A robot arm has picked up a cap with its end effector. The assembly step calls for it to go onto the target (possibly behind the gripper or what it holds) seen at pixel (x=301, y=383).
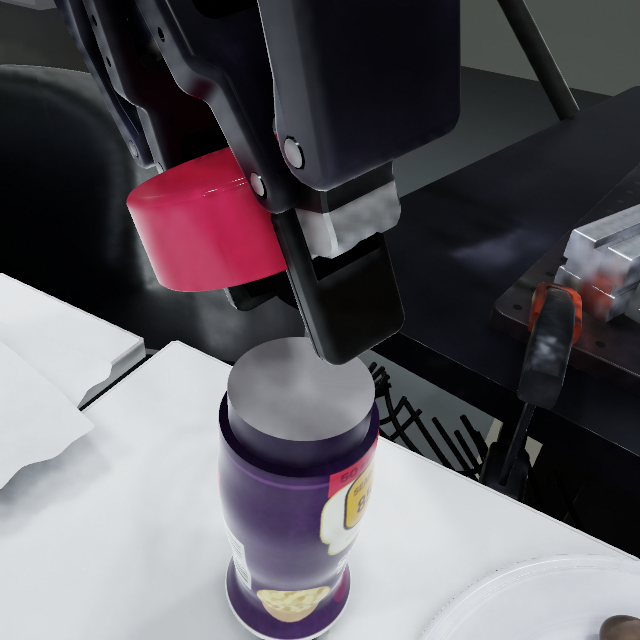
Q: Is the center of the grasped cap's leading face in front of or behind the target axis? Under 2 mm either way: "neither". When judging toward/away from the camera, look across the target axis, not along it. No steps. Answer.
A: behind

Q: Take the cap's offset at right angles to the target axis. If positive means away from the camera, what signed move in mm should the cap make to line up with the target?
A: -3.9 mm

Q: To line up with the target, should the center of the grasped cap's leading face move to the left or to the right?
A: right

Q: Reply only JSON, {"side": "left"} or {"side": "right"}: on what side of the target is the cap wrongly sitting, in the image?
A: {"side": "left"}

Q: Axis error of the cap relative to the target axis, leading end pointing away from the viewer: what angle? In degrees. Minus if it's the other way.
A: -12

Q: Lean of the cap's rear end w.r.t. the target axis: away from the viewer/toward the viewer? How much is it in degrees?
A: away, 12°

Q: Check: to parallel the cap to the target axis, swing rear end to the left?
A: no

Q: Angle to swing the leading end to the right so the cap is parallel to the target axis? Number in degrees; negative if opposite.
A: -19

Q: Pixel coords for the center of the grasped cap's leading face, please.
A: (257, 243)

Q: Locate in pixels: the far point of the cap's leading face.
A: (268, 213)

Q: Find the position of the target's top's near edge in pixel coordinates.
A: (302, 441)

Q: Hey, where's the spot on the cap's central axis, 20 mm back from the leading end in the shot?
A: (229, 163)

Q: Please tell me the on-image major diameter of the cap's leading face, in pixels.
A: 210 px

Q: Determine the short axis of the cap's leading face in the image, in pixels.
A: 61 px

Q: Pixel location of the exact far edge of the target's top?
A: (301, 336)

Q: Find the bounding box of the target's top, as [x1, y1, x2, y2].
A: [227, 337, 374, 440]

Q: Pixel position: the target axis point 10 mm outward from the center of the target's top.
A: (303, 357)

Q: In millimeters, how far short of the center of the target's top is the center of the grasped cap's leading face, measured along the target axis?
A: 43.1 mm

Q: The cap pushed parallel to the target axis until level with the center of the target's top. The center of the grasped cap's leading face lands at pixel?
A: (257, 373)
